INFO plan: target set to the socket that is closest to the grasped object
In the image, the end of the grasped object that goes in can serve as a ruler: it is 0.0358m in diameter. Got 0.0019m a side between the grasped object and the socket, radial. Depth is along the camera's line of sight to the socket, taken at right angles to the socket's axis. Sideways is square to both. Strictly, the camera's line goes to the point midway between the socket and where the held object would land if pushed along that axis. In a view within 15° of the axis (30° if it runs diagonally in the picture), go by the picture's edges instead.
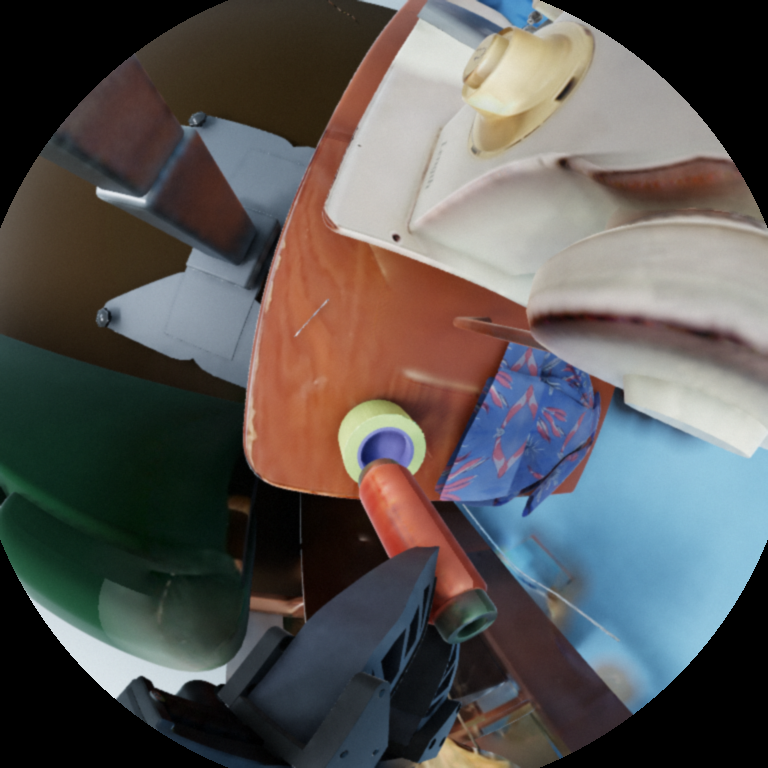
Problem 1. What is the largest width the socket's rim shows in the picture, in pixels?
51 px
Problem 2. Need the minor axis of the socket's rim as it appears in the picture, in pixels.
44 px
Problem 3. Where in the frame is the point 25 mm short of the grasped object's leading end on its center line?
[394, 500]
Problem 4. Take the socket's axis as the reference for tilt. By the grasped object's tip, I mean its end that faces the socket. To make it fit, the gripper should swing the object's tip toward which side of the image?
Right
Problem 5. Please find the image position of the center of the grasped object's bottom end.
[381, 479]
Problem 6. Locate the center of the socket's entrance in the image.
[386, 454]
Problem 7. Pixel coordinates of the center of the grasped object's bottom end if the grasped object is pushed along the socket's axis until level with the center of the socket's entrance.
[371, 458]
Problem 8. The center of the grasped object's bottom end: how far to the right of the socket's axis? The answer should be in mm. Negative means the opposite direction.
-11.0
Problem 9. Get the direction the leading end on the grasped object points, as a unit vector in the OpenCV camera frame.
[-0.31, -0.21, 0.93]
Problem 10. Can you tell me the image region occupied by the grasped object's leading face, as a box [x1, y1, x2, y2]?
[358, 457, 403, 498]
